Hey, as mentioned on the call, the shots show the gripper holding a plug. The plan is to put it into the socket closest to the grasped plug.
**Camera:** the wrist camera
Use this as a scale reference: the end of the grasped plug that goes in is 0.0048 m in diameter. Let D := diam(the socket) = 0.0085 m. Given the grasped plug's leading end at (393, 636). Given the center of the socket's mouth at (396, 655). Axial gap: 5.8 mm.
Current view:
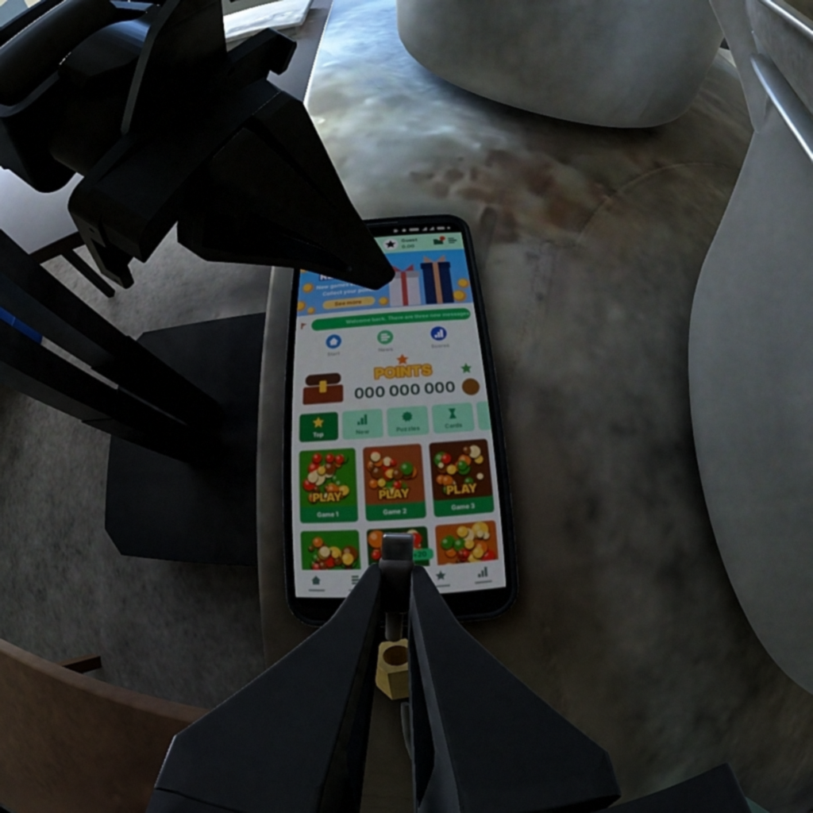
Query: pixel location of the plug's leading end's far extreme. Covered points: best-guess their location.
(392, 630)
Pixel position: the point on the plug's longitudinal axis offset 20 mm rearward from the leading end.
(395, 586)
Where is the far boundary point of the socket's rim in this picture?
(395, 645)
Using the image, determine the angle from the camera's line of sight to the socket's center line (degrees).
41
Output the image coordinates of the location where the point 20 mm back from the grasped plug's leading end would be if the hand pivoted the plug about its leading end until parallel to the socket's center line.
(386, 586)
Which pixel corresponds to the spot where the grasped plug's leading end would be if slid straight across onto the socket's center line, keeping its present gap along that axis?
(395, 643)
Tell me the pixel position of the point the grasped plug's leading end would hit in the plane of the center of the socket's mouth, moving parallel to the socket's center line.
(395, 648)
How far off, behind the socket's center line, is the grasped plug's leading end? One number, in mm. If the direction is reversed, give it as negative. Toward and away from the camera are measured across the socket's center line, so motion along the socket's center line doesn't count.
+2.8
